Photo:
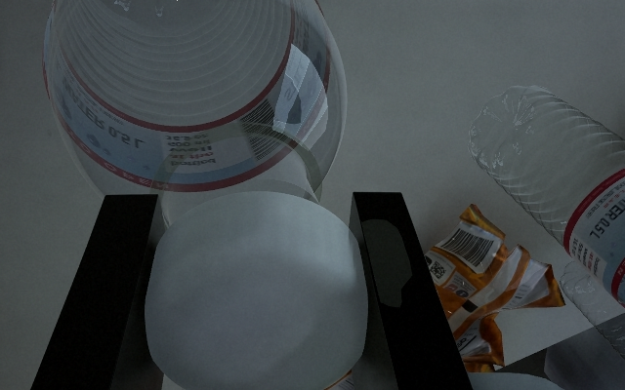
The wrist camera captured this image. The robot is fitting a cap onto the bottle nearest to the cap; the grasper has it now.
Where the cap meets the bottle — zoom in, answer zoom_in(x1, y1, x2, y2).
zoom_in(50, 30, 410, 390)
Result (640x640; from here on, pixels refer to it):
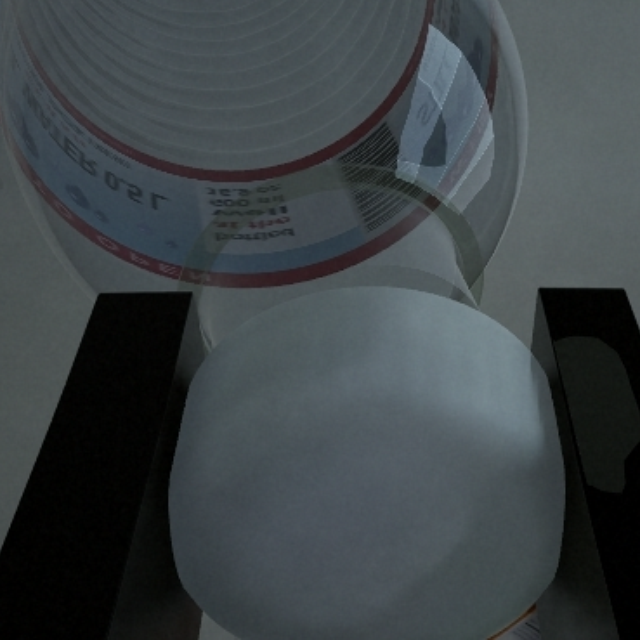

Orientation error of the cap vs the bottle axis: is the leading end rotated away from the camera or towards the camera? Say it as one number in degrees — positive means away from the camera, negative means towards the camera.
5
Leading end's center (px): (373, 435)
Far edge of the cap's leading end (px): (407, 555)
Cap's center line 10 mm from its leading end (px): (371, 536)
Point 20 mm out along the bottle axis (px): (423, 578)
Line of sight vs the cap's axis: 43°
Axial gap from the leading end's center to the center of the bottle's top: 6.2 mm
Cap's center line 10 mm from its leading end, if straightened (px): (404, 537)
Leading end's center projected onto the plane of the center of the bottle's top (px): (356, 382)
